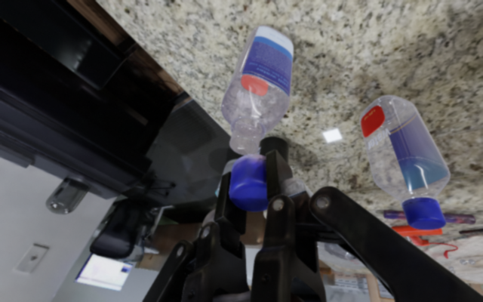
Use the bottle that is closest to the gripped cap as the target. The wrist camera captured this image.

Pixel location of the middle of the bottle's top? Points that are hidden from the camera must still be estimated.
(243, 146)

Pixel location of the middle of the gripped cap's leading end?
(254, 171)

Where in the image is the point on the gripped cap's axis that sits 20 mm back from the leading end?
(253, 194)

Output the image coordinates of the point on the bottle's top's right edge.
(258, 149)

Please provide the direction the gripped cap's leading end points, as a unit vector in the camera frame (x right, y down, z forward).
[0.07, -0.61, 0.79]

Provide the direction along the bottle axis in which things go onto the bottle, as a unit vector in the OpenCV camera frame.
[0.19, -0.77, 0.61]

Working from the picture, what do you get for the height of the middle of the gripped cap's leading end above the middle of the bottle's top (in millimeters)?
32.0 mm

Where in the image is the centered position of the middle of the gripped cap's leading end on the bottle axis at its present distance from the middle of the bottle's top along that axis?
(235, 178)

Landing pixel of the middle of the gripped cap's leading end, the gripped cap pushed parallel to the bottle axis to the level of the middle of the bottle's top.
(260, 137)

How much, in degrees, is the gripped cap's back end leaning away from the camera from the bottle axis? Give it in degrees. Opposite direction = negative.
-14

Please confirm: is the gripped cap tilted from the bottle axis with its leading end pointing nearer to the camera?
no

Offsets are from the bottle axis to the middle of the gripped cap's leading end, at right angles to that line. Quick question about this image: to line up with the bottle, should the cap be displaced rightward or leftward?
It should be displaced leftward.

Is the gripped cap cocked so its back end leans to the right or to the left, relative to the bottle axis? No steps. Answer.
right

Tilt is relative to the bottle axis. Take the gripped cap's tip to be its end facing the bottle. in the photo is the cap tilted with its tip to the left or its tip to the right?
left

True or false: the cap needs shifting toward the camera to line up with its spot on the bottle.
False

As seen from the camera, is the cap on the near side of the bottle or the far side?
near
